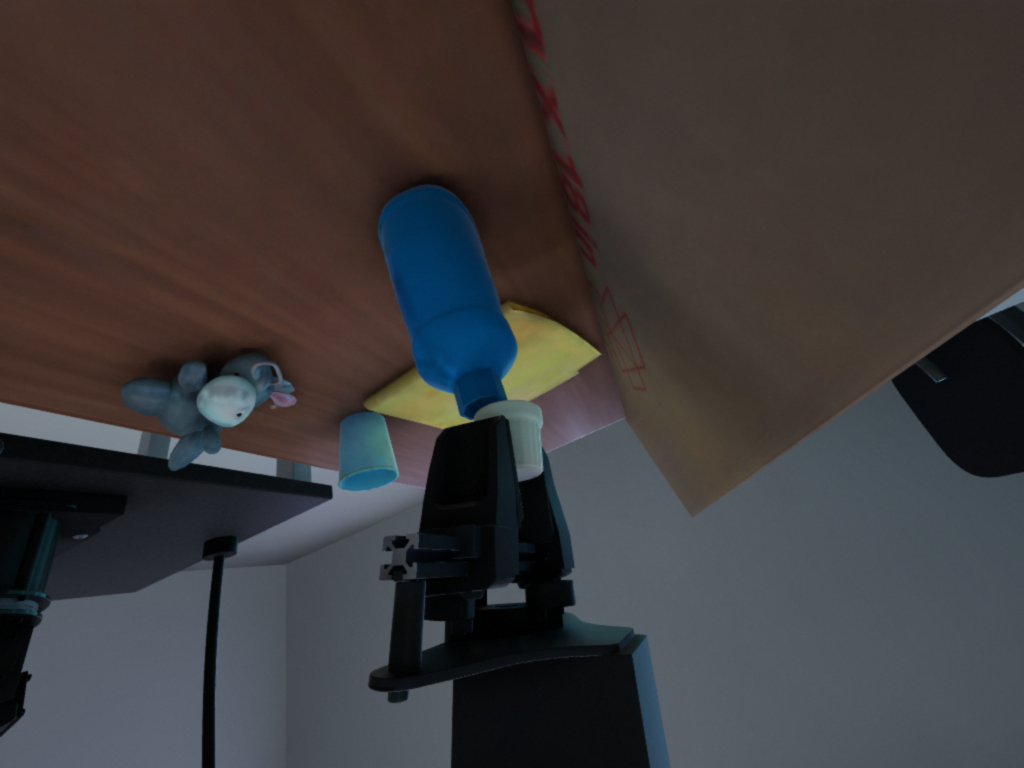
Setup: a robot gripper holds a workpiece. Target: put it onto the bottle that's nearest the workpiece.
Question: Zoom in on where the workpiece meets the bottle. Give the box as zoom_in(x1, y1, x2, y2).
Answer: zoom_in(430, 310, 580, 460)
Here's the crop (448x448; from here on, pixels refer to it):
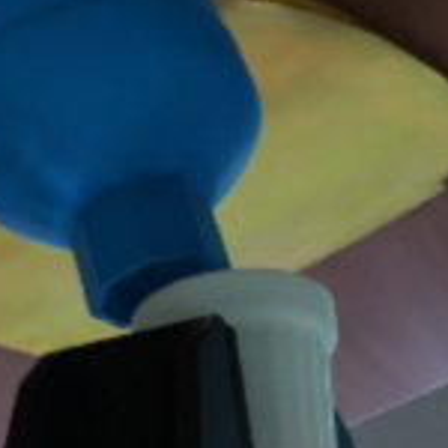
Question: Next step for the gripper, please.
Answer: Tilt the workpiece's rear end 11° right, pivoting on its leading end. Shift the workpiece 8.2 mm left and 8.2 mm away from the camera. Then slide it straight on.
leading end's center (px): (231, 310)
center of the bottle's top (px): (161, 291)
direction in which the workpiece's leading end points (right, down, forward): [-0.11, -0.87, 0.49]
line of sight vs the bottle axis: 63°
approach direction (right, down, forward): [-0.30, -0.82, 0.48]
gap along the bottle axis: 9.9 mm
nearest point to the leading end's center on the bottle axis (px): (180, 354)
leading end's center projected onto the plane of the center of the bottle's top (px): (209, 246)
